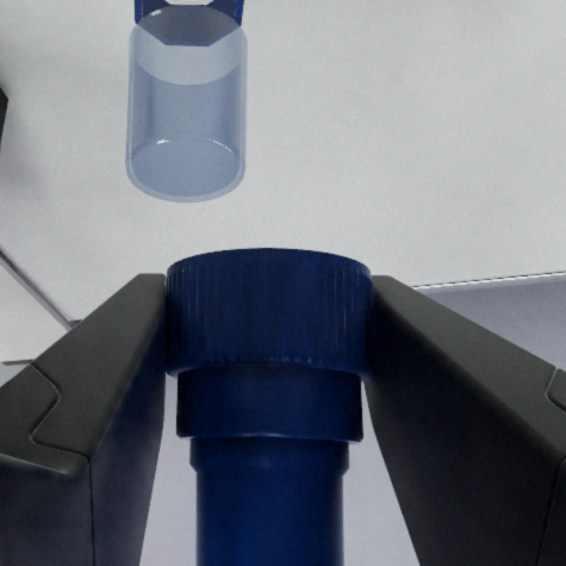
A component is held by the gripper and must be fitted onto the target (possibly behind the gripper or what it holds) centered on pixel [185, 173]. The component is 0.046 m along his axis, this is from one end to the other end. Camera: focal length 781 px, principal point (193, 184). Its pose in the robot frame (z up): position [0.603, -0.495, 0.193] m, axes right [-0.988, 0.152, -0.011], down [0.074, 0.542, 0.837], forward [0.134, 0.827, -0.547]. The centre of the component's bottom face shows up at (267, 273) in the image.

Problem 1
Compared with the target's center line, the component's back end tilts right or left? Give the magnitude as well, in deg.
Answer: Left, 1°
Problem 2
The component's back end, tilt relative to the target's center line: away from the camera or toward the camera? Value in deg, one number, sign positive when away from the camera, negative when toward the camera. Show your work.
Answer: If it were straight, the component would be seen about 63° from end-on
It's seen about 76° from end-on
Its back end leans 76 - 63 = 13° away from the camera, so its leading end points toward the camera
Answer: 13
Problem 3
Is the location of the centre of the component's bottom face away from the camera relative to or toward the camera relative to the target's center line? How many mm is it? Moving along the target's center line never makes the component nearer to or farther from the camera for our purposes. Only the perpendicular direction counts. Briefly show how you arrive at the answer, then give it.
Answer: Leading end at (267, 273), target at (185, 173)
Gap along the axis ≈ 24.9 mm
Pushed straight on, it lands at (260, 129)
Its miss has a component of 42.4 px toward the camera
Scale that way ≈ 3.59 px/mm
Offset = 42.4 / 3.59 = 11.8 mm
Answer: Toward, 11.8 mm
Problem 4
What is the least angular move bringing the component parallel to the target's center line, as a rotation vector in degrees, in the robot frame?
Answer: [12, -3, 0]
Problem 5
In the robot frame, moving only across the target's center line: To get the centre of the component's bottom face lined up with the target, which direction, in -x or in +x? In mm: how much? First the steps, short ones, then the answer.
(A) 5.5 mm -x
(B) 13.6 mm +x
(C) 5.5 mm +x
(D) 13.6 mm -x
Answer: Move right ≈ -12.3 mm, along [-0.99, 0.12, 0.00]
Move away from the camera ≈ 11.8 mm, along [0.12, 0.99, 0.00]
x: -12.3 × -0.99 + 11.8 × 0.12 = 13.6 mm
Answer: B
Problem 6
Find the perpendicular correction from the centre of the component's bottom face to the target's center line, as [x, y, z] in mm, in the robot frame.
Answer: [13.6, 10.3, 0.0]
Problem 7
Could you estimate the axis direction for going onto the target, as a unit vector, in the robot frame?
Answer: [0.00, 0.00, -1.00]
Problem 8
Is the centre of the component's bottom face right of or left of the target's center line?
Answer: Right
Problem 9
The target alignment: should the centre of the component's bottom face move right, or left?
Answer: Left
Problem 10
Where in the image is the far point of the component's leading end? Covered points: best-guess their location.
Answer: (263, 296)
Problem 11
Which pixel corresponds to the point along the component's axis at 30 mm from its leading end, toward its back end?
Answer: (269, 509)
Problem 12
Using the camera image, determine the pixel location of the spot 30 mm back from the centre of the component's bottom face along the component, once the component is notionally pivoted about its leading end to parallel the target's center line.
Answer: (278, 504)
